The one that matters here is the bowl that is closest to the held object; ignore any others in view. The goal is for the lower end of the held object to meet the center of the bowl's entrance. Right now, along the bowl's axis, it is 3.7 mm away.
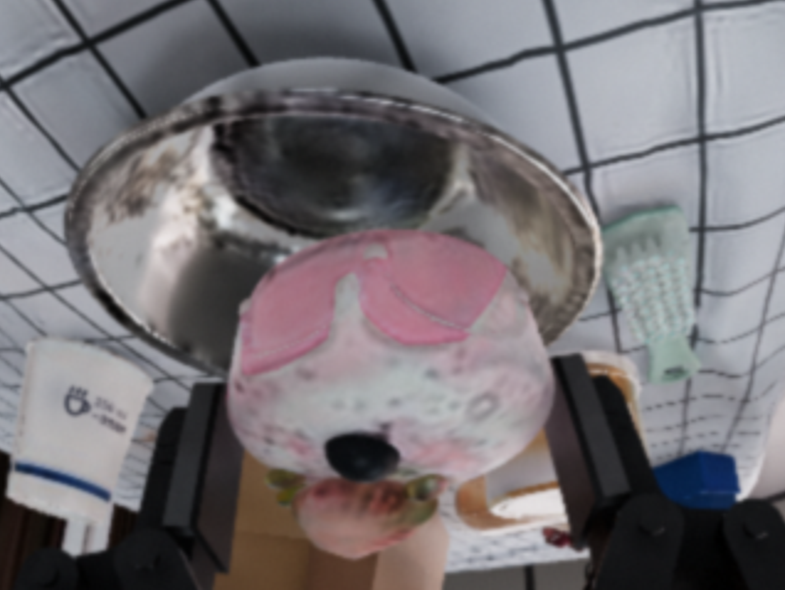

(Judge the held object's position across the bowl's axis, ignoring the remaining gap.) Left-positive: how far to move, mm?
15.3 mm
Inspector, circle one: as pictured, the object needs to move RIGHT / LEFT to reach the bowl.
Left
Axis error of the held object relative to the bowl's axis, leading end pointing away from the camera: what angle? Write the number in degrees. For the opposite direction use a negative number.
5.0
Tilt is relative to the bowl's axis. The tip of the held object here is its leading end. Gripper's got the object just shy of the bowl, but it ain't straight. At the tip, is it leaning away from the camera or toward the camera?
Away
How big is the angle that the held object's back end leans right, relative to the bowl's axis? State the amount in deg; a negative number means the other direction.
3.6
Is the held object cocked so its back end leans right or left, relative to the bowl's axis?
right
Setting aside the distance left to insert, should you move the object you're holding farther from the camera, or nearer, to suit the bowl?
Farther
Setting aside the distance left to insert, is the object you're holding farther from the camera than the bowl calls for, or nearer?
Nearer
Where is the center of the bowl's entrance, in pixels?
(328, 302)
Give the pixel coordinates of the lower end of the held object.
(390, 313)
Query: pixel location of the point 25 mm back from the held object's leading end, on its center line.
(397, 405)
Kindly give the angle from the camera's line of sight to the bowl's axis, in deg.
59.5
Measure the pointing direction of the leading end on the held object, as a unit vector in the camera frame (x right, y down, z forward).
[-0.05, -0.64, 0.77]
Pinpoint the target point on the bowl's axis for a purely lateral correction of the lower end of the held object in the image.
(327, 315)
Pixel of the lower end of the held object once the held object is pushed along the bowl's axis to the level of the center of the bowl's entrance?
(390, 300)
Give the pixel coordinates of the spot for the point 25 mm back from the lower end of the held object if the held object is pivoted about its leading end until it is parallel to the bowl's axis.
(389, 409)
